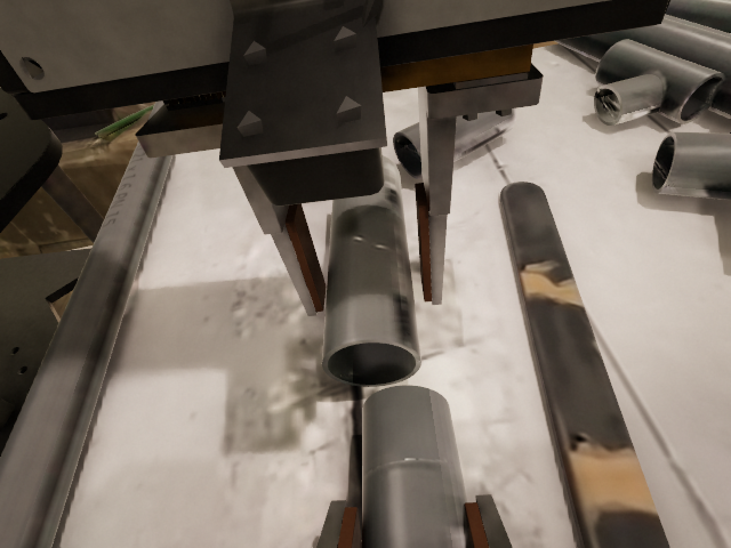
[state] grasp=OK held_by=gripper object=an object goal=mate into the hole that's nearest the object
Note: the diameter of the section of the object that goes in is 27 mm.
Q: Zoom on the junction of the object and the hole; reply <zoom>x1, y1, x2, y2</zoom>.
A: <zoom>270, 198, 620, 548</zoom>
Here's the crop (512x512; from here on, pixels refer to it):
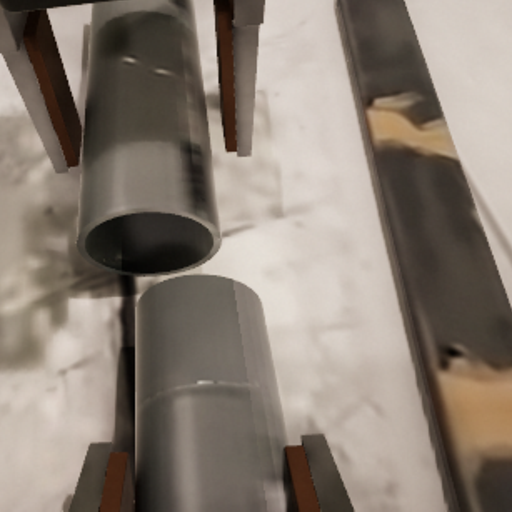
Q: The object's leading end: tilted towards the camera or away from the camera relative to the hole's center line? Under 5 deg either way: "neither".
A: Away
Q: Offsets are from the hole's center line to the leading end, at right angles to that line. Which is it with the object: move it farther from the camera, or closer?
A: Move it closer to the camera, 1.7 mm.
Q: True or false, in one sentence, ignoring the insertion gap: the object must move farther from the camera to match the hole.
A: False, it must not move farther from the camera.
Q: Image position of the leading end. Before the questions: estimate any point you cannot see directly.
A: (199, 311)
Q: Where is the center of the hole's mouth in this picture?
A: (148, 243)
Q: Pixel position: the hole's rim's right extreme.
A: (213, 240)
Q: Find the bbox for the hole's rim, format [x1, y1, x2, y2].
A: [85, 210, 213, 271]
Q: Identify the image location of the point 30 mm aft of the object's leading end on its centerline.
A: (208, 468)
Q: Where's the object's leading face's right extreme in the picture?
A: (263, 310)
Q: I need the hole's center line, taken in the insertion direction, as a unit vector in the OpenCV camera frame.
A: [-0.01, -0.77, 0.64]
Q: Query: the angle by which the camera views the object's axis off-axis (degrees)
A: 58.0 deg
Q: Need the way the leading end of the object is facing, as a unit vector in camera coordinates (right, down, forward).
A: [0.03, -0.63, 0.78]
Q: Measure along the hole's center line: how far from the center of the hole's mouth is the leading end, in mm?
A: 15.5 mm
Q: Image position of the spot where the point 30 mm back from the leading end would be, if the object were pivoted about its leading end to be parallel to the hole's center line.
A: (212, 478)
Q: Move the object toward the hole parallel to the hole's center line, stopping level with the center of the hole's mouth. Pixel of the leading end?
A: (193, 245)
